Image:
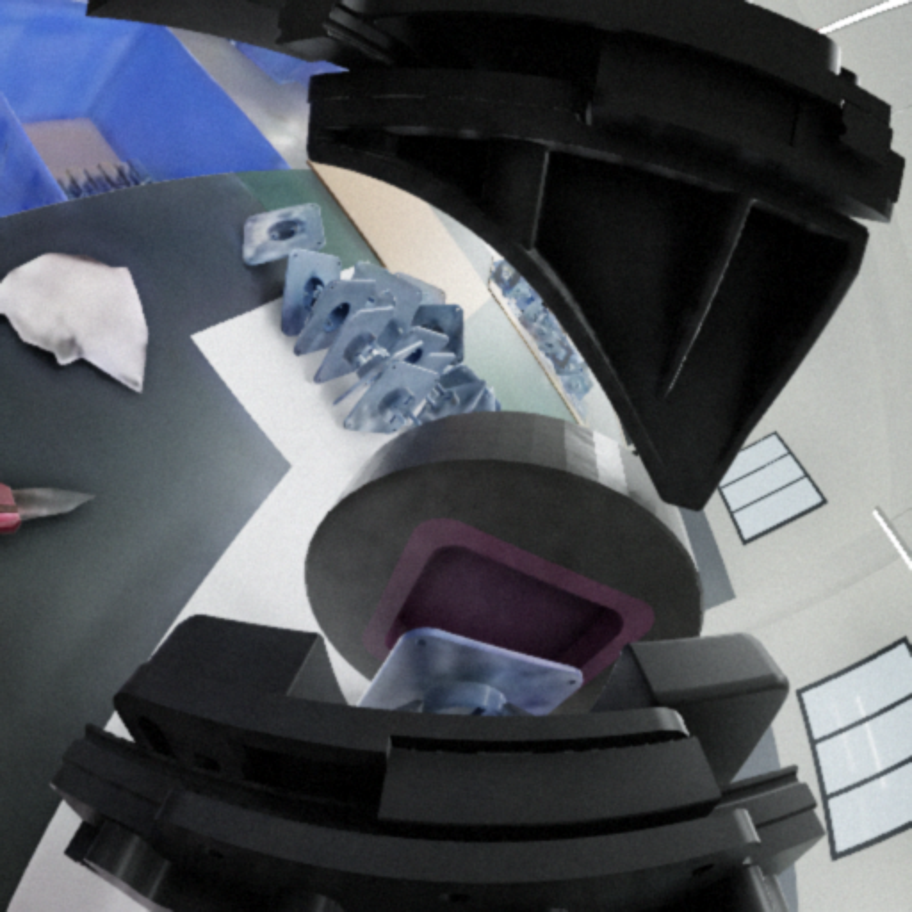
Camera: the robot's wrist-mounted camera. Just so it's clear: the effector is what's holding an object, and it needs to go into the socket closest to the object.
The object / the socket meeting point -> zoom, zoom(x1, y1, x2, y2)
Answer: zoom(190, 290, 710, 810)
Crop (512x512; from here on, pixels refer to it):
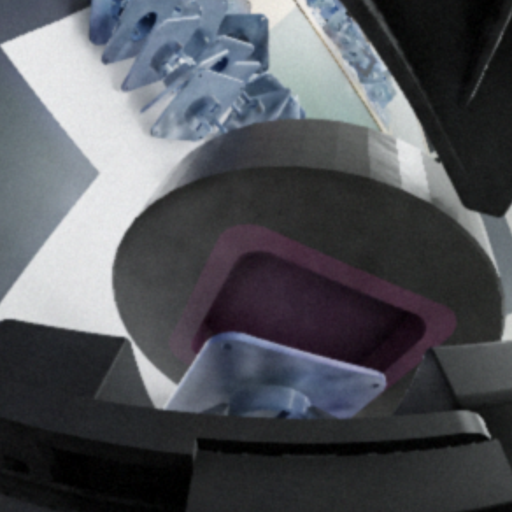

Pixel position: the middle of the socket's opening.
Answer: (300, 344)

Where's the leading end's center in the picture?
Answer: (269, 400)

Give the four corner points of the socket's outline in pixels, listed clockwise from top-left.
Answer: (246, 241), (438, 323), (336, 410), (185, 352)

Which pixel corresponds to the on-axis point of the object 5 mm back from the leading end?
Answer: (268, 411)

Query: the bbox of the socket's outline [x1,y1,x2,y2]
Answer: [185, 241, 438, 410]

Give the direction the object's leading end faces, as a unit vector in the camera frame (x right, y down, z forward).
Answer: [0.03, -0.48, 0.88]

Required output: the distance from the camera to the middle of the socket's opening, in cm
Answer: 16.1 cm

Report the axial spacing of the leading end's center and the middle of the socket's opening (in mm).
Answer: 13.8 mm

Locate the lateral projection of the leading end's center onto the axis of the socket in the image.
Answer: (294, 375)

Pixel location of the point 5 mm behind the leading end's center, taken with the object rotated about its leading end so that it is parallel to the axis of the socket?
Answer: (266, 411)

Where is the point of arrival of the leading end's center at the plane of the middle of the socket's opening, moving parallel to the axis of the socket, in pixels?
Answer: (275, 370)

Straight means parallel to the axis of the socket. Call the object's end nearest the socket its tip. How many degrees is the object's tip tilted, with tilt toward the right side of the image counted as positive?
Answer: -10.0°

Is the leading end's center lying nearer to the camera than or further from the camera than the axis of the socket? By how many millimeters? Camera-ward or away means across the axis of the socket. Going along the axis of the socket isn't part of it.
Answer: further, 19.7 mm

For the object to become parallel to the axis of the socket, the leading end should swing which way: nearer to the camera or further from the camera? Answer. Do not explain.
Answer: nearer

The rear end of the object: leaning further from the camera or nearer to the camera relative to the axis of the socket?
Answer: nearer

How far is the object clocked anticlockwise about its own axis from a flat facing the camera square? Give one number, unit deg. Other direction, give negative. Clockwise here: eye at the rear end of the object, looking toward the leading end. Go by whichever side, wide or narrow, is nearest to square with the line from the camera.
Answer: -25.2

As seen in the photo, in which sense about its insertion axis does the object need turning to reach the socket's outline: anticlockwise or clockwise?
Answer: anticlockwise

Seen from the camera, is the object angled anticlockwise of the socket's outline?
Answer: No

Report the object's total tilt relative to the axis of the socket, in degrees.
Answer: 10.2 degrees
